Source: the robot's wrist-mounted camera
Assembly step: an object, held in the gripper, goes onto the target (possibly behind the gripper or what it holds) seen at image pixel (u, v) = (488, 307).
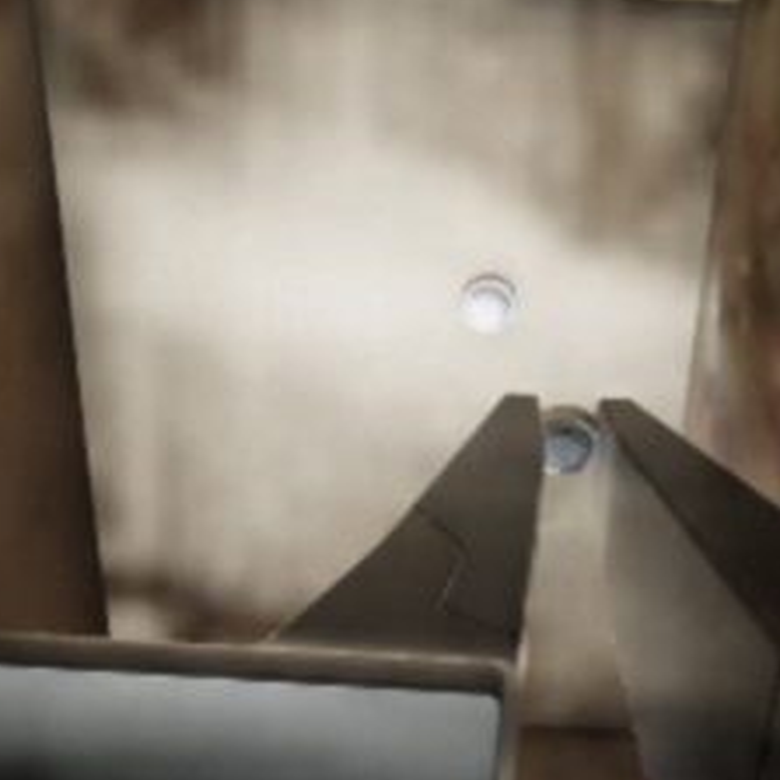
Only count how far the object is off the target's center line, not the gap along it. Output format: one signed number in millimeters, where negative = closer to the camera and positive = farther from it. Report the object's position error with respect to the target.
6.0
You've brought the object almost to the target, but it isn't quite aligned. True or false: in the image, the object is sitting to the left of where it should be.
False
